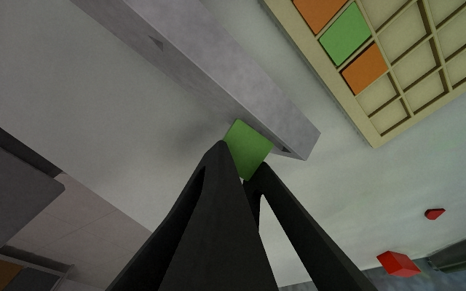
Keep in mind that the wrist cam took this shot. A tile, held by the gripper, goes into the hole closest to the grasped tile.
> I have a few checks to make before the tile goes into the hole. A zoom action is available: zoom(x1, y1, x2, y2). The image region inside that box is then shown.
zoom(210, 40, 350, 180)
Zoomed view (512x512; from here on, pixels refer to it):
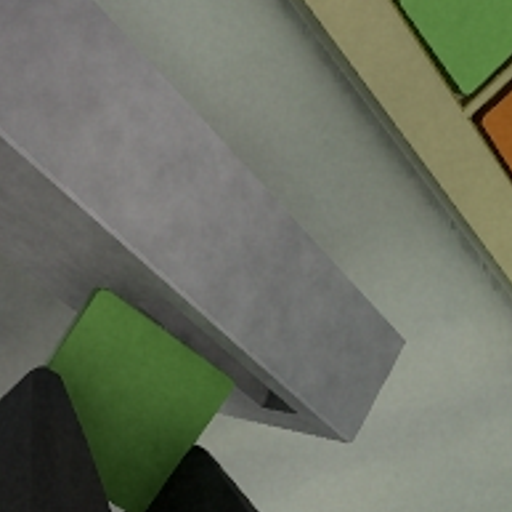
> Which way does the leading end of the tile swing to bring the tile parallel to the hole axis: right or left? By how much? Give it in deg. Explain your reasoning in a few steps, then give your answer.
Leading end at (168, 333)
10 mm back along its center line: (129, 392)
If it were straight, that would be at (133, 393)
The difference has a component of 4.9 px left
At about 7.07 px/mm, that's 4.9 / 7.07 = 0.7 mm
Its tail end leans asin(0.7 / 10) = 4° that way, so its leading end points right
Answer: Left, 4 degrees
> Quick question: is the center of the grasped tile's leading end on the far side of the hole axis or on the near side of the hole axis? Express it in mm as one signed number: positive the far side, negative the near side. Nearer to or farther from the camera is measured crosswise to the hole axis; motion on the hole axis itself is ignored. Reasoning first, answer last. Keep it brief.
Leading end at (168, 333), hole at (219, 360)
Gap along the axis ≈ 1.9 mm
Pushed straight in, it lands at (175, 322)
Its miss has a component of 10.4 px to the near side
Scale that way ≈ 2.16 px/mm
Offset = 10.4 / 2.16 = 4.8 mm
Answer: -4.8
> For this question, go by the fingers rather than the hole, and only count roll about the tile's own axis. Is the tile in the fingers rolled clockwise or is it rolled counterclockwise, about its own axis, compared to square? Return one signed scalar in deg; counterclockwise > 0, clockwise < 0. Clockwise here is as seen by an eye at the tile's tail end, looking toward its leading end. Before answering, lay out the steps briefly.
Across its leading end, its midline runs from (98, 283) to (232, 379)
Square in the fingers, that would run from (103, 284) to (226, 376)
So it's rolled about 9° counterclockwise
Answer: +9
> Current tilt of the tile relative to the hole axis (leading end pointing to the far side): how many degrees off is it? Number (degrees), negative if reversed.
-13
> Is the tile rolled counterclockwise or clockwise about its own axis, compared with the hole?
Counterclockwise
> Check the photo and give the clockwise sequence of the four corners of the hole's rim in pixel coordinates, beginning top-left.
(135, 302), (166, 299), (300, 415), (261, 407)
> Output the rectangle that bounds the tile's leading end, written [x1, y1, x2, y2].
[95, 282, 238, 382]
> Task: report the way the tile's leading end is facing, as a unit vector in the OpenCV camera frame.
[0.56, -0.82, -0.08]
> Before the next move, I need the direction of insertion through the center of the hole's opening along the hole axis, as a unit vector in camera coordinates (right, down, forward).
[0.52, -0.84, 0.14]
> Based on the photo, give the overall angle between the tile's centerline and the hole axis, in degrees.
13 degrees
